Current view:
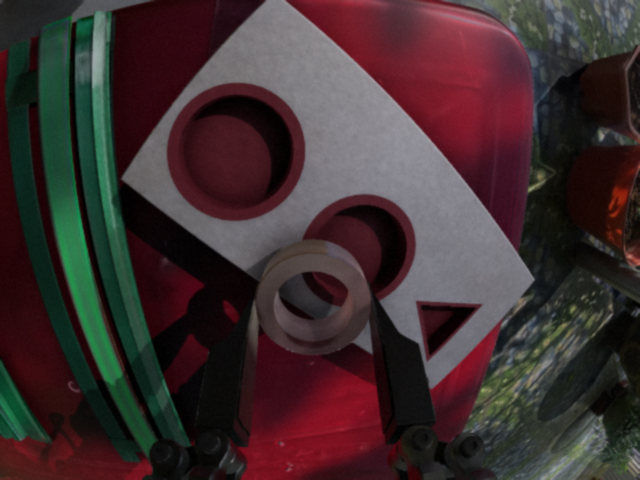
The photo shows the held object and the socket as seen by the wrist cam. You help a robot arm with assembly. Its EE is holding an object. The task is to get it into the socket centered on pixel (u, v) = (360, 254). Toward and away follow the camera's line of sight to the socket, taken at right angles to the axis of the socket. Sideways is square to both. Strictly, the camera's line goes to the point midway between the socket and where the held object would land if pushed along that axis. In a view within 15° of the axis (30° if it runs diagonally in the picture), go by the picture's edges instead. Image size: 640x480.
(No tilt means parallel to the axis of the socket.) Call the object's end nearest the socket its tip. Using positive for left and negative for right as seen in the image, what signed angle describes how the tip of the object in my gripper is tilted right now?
-6.6°

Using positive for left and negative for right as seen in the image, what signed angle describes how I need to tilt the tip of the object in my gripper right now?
6.6°

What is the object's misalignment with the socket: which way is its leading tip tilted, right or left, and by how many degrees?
Right, 6.6 degrees

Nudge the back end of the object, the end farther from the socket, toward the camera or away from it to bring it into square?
Away from it

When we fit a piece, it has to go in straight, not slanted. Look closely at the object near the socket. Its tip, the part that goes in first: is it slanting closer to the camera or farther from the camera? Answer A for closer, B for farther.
B

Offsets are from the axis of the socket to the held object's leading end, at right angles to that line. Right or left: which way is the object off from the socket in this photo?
It's off to the left.
